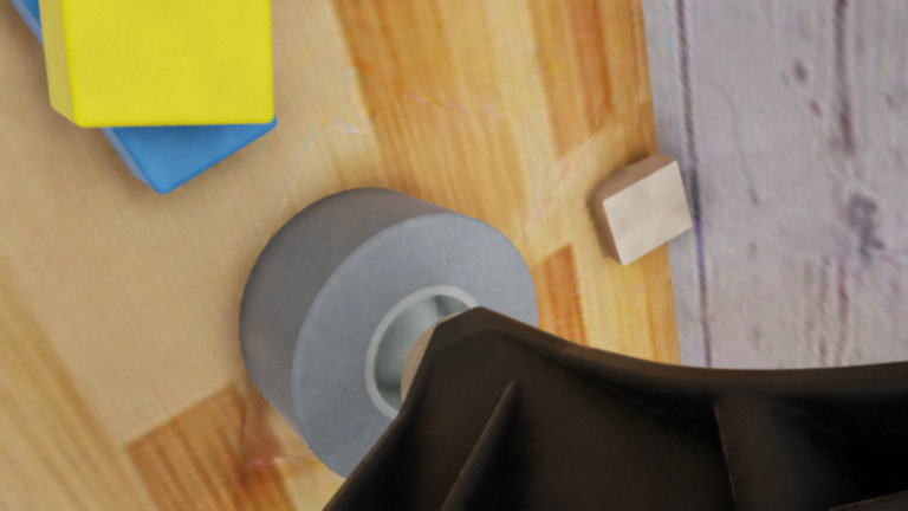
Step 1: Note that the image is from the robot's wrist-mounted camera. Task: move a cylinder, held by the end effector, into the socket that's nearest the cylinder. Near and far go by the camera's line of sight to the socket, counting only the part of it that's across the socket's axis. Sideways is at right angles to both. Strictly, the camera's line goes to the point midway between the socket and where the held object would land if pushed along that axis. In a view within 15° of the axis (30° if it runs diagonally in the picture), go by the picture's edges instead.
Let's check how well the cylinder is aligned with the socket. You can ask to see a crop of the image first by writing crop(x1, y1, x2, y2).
crop(310, 251, 570, 511)
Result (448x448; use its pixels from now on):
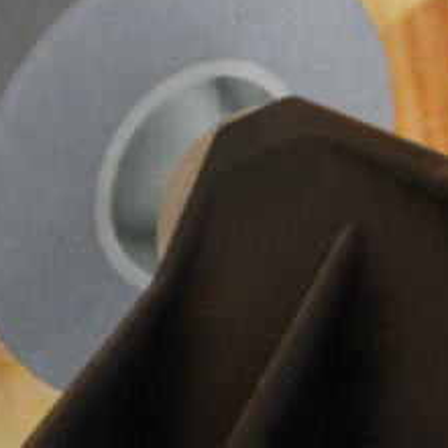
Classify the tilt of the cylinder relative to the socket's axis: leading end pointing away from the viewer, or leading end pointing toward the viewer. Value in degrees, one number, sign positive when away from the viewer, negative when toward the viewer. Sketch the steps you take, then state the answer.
If it were straight, the cylinder would be seen about 43° from end-on
It's seen about 35° from end-on
Its tail end leans 43 - 35 = 8° toward the viewer, so its leading end points away from the viewer
Answer: 8
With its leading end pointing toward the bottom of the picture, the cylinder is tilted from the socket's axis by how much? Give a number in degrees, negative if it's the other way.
1
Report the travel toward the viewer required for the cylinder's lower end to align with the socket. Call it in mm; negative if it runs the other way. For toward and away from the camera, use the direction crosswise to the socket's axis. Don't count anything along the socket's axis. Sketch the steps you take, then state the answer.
Leading end at (262, 216), socket at (206, 179)
Gap along the axis ≈ 21.0 mm
Pushed straight in, it lands at (179, 161)
Its miss has a component of 33.1 px toward the viewer
Scale that way ≈ 5.27 px/mm
Offset = 33.1 / 5.27 = 6.3 mm
Answer: -6.3
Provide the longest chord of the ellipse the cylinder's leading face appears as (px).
235 px
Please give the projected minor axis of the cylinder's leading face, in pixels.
192 px
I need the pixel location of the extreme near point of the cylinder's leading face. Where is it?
(178, 161)
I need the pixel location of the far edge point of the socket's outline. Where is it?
(272, 223)
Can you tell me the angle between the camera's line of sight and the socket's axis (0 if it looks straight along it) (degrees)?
40 degrees
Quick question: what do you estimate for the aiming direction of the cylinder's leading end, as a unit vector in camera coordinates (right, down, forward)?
[-0.48, -0.15, 0.87]
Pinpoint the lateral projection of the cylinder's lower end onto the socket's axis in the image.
(290, 235)
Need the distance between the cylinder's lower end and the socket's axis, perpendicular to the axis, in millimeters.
6.3 mm
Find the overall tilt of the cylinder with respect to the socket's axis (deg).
9 degrees
